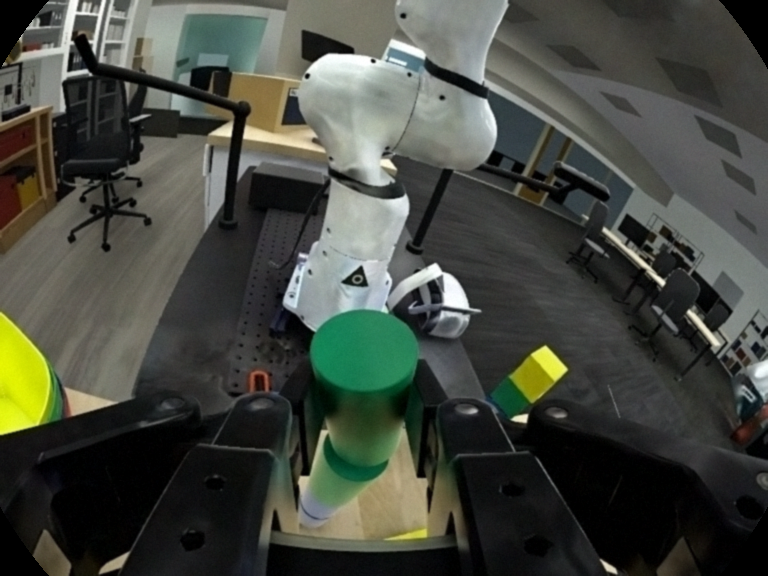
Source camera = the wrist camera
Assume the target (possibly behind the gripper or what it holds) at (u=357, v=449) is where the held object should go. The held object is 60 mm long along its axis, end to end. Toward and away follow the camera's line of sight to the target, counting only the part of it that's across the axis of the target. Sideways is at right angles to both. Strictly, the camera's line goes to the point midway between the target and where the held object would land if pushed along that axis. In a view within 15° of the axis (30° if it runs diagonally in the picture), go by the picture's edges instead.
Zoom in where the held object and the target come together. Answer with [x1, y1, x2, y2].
[240, 300, 500, 560]
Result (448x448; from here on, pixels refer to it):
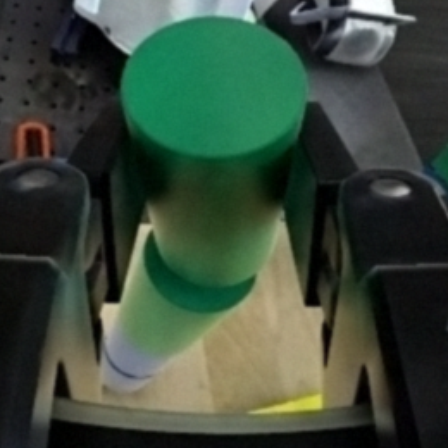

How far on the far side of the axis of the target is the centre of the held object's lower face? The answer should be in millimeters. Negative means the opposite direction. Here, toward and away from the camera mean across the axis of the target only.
+5.0

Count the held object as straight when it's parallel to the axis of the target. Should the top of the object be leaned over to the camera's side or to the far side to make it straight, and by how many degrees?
To the far side, 9 degrees.

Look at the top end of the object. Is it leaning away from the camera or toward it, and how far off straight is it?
Toward the camera, 9 degrees

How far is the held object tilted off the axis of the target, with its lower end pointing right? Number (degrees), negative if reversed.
+13

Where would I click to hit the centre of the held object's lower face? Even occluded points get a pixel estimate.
(215, 232)

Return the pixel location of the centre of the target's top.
(202, 258)

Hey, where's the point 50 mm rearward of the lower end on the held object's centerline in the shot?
(214, 114)

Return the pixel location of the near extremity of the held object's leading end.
(185, 280)

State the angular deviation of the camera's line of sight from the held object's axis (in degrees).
24 degrees

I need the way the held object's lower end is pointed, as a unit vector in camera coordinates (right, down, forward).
[-0.04, 0.78, 0.62]

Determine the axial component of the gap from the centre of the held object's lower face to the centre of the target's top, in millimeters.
6.4 mm

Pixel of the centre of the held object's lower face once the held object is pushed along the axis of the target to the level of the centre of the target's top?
(209, 242)

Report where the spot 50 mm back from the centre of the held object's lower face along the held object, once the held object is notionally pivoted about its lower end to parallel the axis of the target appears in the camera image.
(291, 114)

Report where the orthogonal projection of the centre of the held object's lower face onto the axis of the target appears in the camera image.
(208, 249)
